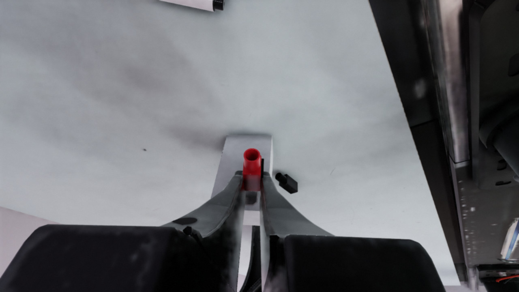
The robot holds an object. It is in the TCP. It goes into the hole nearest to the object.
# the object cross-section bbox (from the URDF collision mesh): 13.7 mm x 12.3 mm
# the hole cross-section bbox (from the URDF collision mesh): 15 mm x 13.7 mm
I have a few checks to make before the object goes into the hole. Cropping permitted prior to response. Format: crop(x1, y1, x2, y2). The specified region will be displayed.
crop(210, 140, 310, 240)
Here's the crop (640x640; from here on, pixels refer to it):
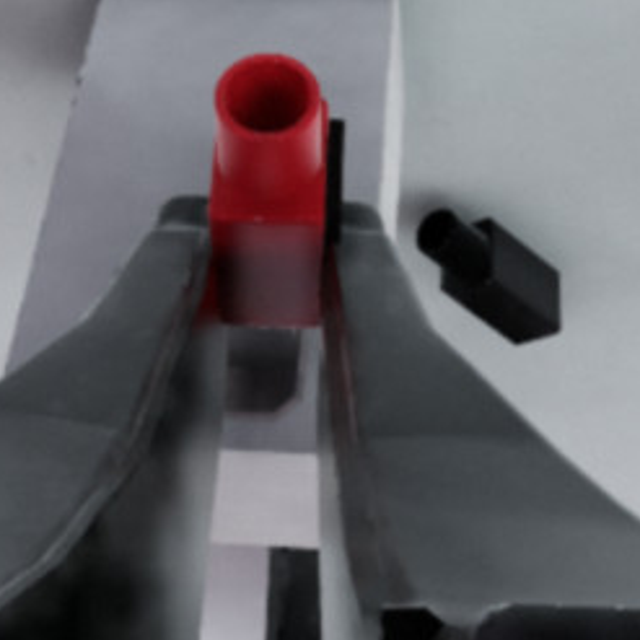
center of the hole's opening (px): (242, 351)
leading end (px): (281, 267)
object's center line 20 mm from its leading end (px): (278, 172)
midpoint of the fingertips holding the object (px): (282, 179)
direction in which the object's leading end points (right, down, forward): [-0.01, 0.58, 0.81]
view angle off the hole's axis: 27.7°
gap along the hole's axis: 21.4 mm
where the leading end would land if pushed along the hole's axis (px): (300, 359)
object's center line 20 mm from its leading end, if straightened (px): (259, 161)
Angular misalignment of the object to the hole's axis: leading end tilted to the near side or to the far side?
far side
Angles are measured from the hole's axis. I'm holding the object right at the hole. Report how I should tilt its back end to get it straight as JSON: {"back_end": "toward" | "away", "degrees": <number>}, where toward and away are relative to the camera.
{"back_end": "away", "degrees": 5.1}
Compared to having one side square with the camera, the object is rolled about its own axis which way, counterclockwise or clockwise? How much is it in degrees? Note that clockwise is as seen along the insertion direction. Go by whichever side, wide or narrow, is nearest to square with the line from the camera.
4.8° clockwise
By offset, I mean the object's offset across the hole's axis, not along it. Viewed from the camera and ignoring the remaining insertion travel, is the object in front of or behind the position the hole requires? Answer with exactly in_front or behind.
in_front
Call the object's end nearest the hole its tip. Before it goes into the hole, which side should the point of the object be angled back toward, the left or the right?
It should be angled back toward the right.
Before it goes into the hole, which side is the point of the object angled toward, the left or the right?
It's angled toward the left.
